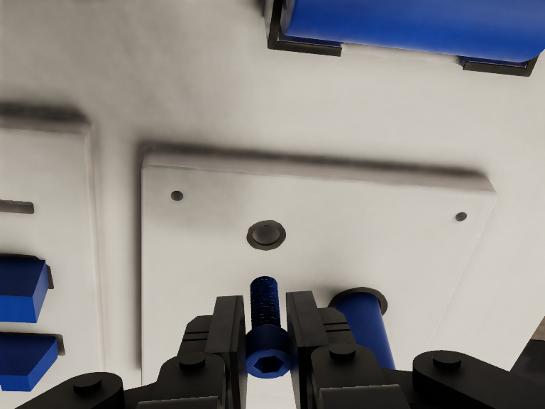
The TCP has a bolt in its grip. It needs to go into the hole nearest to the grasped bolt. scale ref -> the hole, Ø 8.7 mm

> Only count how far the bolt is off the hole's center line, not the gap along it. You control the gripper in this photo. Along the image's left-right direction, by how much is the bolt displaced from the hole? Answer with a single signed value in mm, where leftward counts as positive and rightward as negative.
+1.9 mm
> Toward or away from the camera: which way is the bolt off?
Away from the camera
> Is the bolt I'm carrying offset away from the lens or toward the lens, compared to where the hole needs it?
It's offset away from the lens.
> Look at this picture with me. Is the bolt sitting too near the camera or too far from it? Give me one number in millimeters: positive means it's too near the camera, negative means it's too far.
-1.6 mm
